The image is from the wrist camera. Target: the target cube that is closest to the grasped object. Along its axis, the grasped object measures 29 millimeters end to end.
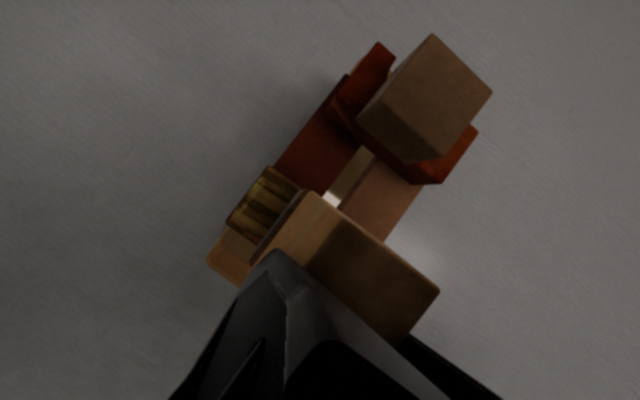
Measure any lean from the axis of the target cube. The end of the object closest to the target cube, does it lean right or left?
It leans left.

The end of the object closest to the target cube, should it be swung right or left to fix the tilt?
It should be swung right.

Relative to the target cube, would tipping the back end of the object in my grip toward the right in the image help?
No

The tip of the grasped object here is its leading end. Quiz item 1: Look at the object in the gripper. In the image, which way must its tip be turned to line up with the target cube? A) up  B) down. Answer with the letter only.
B

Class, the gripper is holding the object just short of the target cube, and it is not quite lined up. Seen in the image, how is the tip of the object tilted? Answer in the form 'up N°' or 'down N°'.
up 11.6°
